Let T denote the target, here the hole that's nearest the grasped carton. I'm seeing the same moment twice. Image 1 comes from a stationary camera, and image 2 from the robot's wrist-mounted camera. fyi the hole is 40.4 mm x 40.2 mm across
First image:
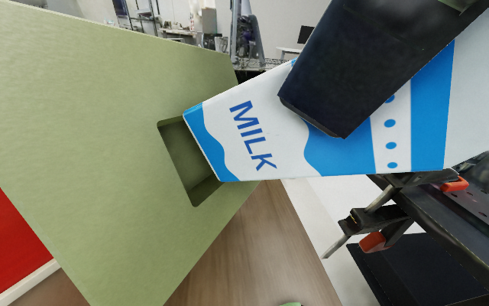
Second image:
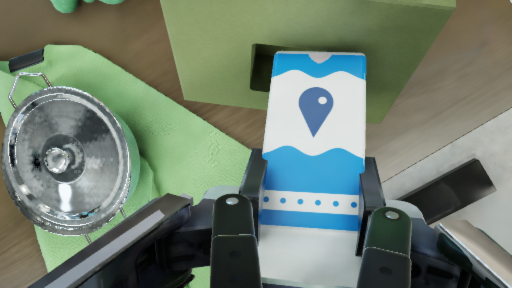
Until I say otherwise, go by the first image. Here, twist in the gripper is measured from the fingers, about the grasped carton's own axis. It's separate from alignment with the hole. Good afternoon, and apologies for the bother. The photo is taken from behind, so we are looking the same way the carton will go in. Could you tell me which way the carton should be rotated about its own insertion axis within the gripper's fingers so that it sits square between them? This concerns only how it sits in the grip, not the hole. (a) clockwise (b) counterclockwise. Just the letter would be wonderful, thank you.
a
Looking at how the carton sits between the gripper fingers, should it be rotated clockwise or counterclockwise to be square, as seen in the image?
Clockwise
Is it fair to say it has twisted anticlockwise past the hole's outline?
Yes
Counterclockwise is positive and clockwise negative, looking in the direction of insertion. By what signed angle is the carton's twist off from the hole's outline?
+10°
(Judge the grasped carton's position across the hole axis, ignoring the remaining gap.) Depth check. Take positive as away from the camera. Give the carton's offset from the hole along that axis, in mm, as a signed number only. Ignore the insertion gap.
+11.1
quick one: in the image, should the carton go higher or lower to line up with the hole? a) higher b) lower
b
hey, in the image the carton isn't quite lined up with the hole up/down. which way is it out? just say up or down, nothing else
up
